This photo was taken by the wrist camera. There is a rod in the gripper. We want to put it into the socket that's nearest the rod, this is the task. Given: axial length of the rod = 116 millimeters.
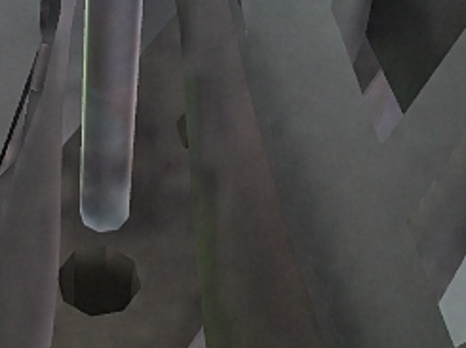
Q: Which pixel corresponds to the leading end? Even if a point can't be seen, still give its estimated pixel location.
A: x=104, y=213
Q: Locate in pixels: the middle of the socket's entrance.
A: x=98, y=280
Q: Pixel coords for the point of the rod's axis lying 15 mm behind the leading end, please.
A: x=109, y=102
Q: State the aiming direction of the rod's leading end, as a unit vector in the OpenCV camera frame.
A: [-0.07, 0.69, 0.72]
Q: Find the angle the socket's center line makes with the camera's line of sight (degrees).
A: 32
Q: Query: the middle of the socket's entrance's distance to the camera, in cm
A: 13.1 cm
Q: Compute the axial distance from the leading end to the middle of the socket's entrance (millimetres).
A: 1.3
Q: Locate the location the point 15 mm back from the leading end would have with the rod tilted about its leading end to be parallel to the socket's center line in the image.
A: x=108, y=116
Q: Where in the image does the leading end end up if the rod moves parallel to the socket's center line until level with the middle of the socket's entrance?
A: x=103, y=221
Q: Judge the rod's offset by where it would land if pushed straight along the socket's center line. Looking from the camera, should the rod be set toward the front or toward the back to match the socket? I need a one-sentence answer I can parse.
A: It should be set toward the front.
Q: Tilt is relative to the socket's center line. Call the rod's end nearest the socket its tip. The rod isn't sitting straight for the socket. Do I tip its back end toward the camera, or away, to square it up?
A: Toward
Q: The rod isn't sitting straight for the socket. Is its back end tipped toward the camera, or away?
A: Away
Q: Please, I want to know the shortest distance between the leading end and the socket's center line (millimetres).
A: 6.8
